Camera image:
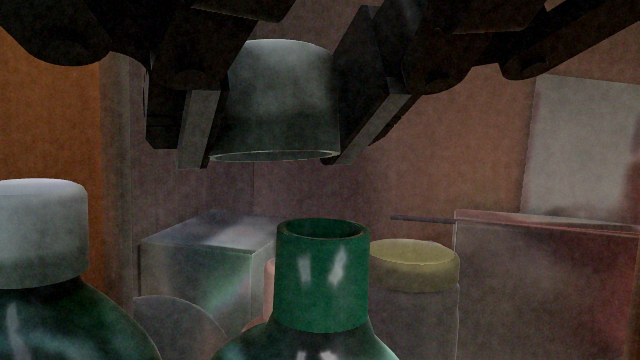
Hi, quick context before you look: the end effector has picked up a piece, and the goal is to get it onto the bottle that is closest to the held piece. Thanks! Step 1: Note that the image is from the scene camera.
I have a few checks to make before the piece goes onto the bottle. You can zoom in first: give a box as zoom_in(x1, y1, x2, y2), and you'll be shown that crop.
zoom_in(110, 0, 470, 360)
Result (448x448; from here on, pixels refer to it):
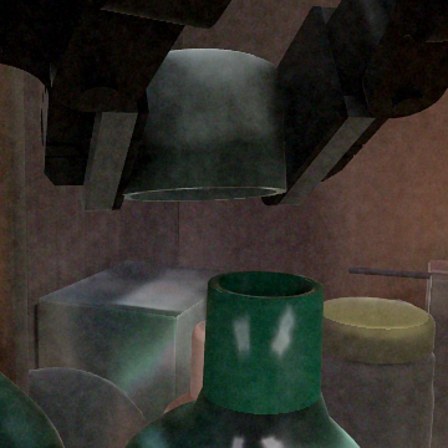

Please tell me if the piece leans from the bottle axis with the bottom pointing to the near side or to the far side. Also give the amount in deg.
Near side, 12 degrees

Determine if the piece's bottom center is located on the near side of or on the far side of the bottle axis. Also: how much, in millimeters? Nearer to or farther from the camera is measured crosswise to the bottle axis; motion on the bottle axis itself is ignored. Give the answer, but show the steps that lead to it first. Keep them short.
Bottom at (203,194), bottle at (265,284)
Gap along the axis ≈ 16.5 mm
Pushed straight on, it lands at (201,280)
Its miss has a component of 1.5 px to the far side
Scale that way ≈ 1.31 px/mm
Offset = 1.5 / 1.31 = 1.1 mm
Answer: Far side, 1.1 mm

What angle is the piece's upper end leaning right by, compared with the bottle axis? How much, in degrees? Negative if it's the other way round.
-4

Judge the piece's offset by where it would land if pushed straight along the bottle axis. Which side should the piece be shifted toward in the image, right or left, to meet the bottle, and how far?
Right, 12.2 mm

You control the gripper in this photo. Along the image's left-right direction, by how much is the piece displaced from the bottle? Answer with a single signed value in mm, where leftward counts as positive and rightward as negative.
+12.2 mm
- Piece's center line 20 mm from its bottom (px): (199,88)
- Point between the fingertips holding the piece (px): (194,149)
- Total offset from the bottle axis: 12.3 mm
